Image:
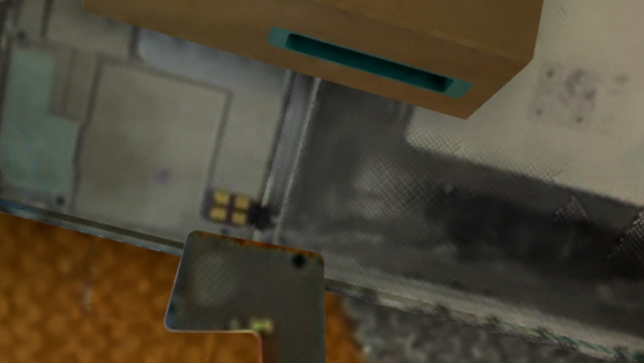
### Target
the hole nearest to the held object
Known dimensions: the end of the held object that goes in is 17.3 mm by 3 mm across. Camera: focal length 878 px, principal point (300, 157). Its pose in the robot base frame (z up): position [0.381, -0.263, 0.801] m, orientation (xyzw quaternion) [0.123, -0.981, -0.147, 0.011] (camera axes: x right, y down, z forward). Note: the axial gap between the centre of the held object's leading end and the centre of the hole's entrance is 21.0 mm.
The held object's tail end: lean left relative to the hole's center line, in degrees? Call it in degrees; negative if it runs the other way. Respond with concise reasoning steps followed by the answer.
Leading end at (251, 236)
10 mm back along its center line: (248, 329)
If it were straight, that would be at (228, 327)
The difference has a component of 20.1 px right
At about 9.47 px/mm, that's 20.1 / 9.47 = 2.1 mm
Its tail end leans asin(2.1 / 10) = 12° that way, so its leading end points left
Answer: -12
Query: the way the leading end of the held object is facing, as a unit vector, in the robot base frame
[0.19, -0.80, -0.57]
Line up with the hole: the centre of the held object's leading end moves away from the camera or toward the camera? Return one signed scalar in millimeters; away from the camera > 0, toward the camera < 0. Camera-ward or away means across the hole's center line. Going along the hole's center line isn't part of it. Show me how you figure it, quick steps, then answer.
Leading end at (251, 236), hole at (368, 63)
Gap along the axis ≈ 21.0 mm
Pushed straight in, it lands at (297, 62)
Its miss has a component of 16.0 px away from the camera
Scale that way ≈ 3.41 px/mm
Offset = 16.0 / 3.41 = 4.7 mm
Answer: -4.7
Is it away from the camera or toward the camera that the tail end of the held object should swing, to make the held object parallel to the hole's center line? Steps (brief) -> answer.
If it were straight, the held object would be seen about 80° from end-on
It's seen about 77° from end-on
Its tail end leans 80 - 77 = 3° toward the camera, so its leading end points away from the camera
Answer: Away
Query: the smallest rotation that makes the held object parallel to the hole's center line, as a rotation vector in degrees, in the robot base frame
[-3, 7, -10]
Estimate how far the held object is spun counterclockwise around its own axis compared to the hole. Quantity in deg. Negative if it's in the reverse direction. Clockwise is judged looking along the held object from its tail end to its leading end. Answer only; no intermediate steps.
-5
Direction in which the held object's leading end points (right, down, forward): [0.02, -0.95, 0.31]
